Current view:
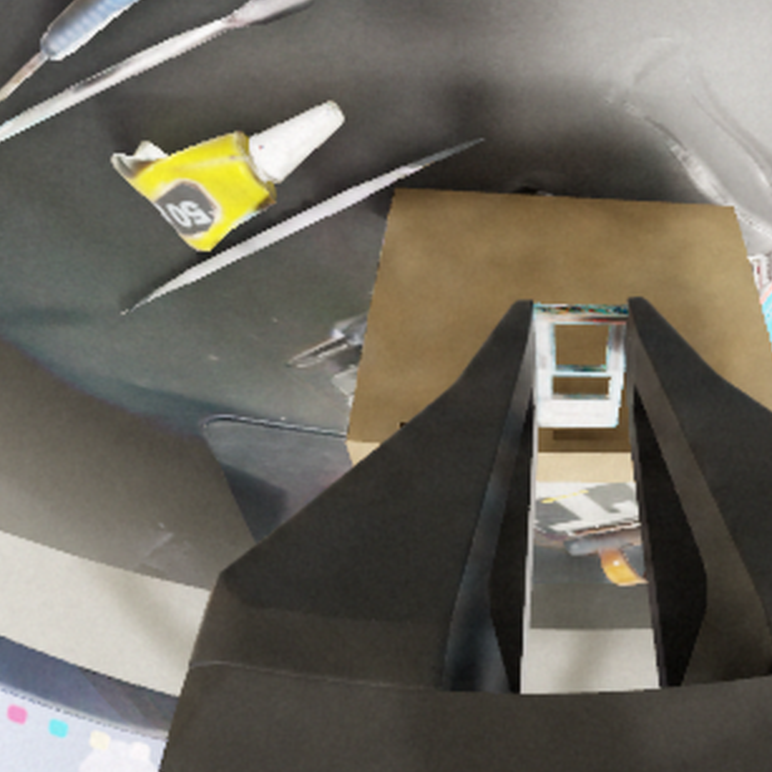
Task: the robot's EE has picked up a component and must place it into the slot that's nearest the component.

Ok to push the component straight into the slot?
Not yet. Tilt the component's back end 4° to the right, pivoting on its leading end. Twist it 2° anticlockwise, as seen from its back end. Move the component 0.004 m to the right and 0.005 m away from the viewer. Then guide it straight in.
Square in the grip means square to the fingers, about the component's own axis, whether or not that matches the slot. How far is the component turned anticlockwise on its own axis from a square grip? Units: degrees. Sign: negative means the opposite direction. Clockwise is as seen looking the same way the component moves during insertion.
-1
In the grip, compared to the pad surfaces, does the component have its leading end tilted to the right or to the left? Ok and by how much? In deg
Left, 2°
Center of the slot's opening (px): (592, 435)
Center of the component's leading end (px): (576, 425)
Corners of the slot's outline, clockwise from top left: (552, 429), (631, 430), (632, 441), (552, 440)
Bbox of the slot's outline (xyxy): [552, 429, 632, 441]
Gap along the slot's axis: 0.012 m
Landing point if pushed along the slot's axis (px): (570, 450)
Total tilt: 4°
